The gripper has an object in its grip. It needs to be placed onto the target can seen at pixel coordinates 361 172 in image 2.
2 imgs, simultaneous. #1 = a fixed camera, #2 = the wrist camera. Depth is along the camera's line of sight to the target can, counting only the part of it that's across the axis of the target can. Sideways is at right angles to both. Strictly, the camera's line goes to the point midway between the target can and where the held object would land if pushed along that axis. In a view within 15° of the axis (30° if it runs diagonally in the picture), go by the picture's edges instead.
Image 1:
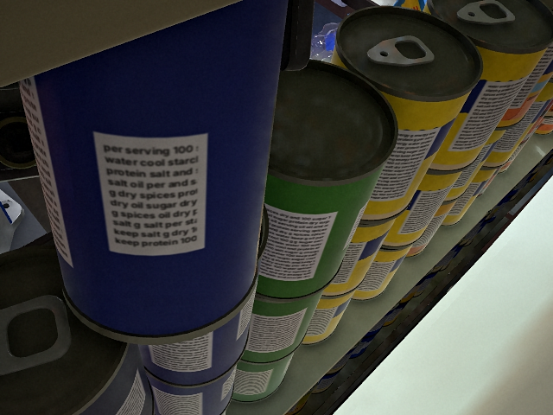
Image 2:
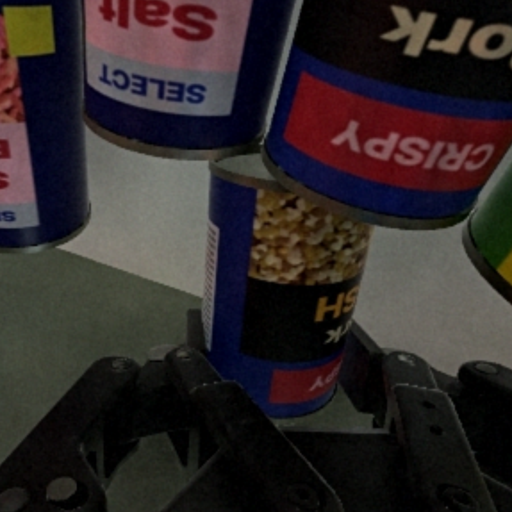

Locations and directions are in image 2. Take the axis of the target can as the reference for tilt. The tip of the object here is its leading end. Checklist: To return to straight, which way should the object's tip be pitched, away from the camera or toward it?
The tip should be pitched 10.7° toward the camera.
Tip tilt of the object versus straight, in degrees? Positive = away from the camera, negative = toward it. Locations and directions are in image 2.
+10.7°
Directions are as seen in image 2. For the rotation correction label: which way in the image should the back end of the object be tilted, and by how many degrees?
Left, 9.2°
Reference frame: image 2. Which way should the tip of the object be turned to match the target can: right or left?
Right
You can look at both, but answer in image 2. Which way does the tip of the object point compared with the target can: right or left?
Left
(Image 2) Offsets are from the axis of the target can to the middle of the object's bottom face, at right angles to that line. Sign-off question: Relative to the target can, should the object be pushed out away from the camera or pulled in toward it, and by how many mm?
In toward the camera, 11.9 mm
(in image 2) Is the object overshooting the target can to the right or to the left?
left
